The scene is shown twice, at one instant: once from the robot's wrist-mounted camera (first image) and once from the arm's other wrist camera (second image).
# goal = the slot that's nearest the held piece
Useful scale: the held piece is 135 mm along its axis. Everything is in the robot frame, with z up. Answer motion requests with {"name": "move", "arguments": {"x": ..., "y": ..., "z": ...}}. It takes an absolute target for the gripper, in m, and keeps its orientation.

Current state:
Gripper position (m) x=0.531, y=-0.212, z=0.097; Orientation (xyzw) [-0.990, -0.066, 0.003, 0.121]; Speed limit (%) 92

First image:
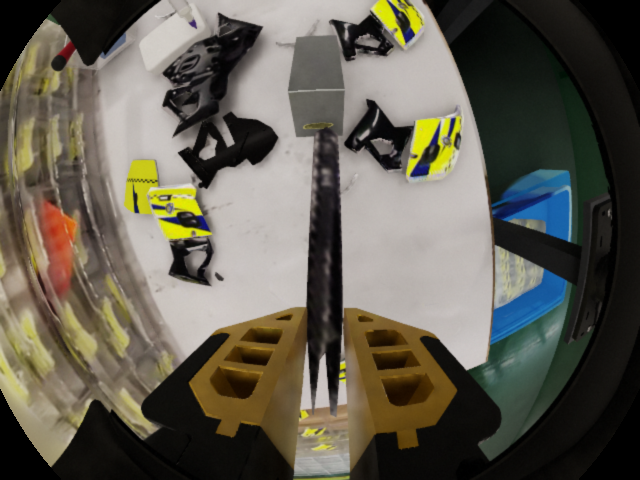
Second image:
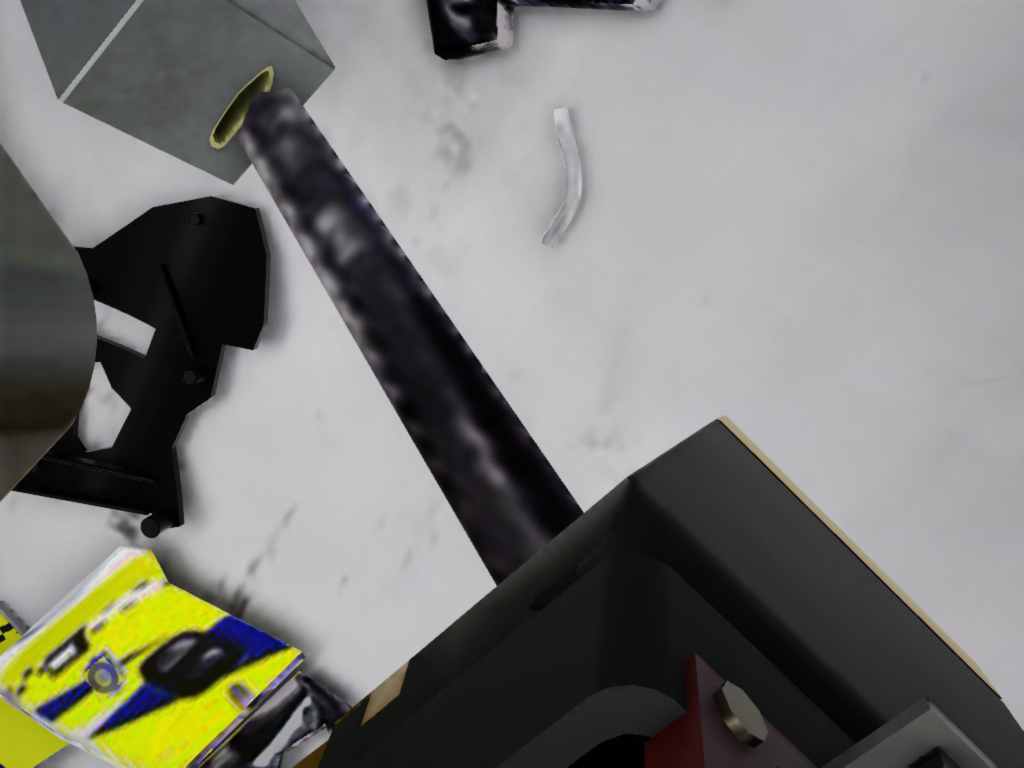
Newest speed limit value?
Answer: 92%
